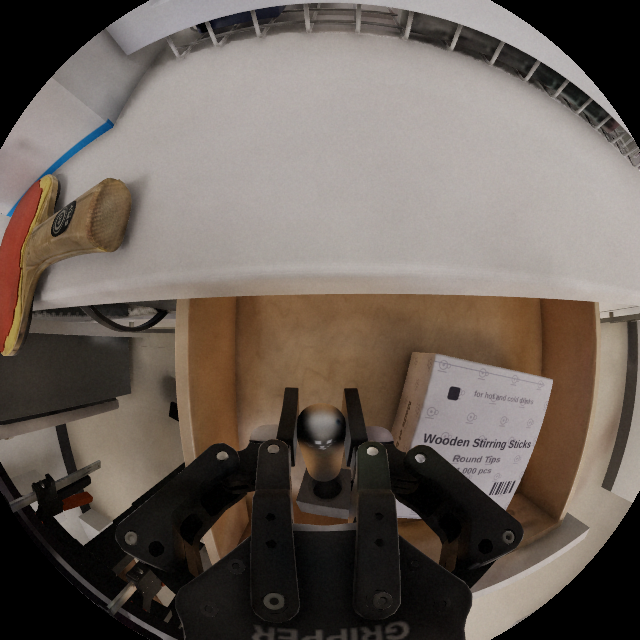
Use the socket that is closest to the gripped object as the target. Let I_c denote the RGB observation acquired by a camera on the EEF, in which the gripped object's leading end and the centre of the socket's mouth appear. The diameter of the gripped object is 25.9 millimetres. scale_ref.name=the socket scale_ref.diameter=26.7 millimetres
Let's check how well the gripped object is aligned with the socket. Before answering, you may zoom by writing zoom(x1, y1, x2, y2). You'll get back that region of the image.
zoom(240, 390, 400, 550)
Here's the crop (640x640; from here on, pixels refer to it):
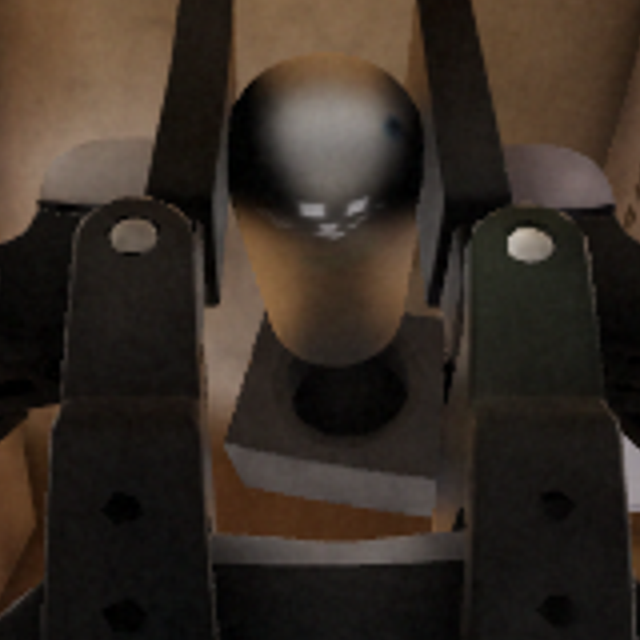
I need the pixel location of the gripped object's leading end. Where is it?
(335, 306)
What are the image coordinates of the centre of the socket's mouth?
(347, 382)
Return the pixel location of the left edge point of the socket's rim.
(285, 389)
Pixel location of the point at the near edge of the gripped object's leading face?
(344, 367)
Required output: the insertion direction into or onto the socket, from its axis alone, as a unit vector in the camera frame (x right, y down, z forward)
[0.07, 0.86, 0.50]
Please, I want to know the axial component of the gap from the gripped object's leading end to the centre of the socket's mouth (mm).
31.7 mm
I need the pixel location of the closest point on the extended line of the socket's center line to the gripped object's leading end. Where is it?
(339, 324)
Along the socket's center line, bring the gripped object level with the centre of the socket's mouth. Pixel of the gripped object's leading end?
(344, 366)
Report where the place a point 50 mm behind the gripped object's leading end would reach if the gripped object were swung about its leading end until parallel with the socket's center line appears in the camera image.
(316, 169)
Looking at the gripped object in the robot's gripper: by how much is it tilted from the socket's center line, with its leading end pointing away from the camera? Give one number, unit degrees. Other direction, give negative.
12
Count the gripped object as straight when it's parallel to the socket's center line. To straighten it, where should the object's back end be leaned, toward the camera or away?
It should be leaned away from the camera.
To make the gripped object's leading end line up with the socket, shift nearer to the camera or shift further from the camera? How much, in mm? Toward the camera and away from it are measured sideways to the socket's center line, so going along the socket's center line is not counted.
nearer, 4.1 mm
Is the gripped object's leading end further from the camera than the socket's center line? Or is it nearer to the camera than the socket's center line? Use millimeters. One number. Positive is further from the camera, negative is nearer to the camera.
4.1
